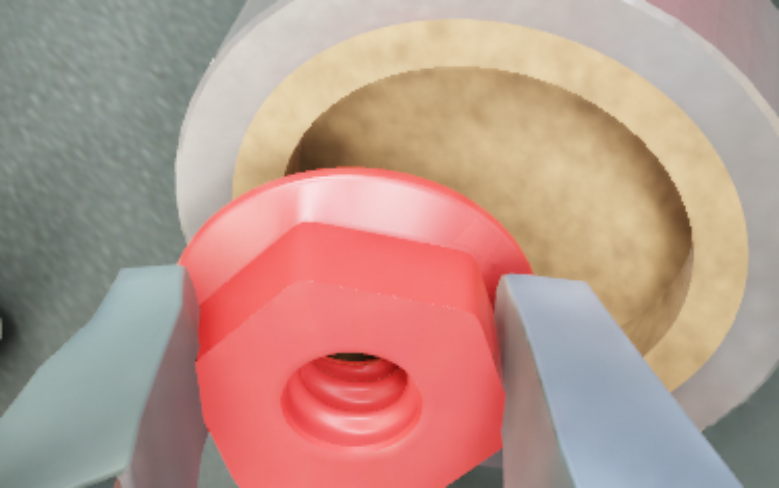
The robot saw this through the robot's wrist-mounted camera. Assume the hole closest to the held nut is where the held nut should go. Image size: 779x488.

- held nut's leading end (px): (354, 312)
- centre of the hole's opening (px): (479, 243)
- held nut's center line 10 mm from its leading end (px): (352, 385)
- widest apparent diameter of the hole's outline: 420 px
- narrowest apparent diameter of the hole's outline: 321 px
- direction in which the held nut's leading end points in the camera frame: [0.04, -0.58, 0.81]
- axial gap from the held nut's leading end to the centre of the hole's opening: 6.6 mm
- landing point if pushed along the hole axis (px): (369, 269)
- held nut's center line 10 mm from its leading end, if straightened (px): (328, 382)
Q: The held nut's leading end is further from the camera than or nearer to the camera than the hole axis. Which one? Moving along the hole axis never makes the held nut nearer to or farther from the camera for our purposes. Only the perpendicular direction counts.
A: further
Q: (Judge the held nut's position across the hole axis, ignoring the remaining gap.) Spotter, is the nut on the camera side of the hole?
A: No
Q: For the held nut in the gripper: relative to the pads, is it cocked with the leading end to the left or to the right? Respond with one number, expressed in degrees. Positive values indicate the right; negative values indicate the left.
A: 1
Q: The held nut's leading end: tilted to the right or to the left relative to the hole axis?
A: left
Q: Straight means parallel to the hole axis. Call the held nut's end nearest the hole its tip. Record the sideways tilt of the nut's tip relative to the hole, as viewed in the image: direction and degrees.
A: Left, 12°
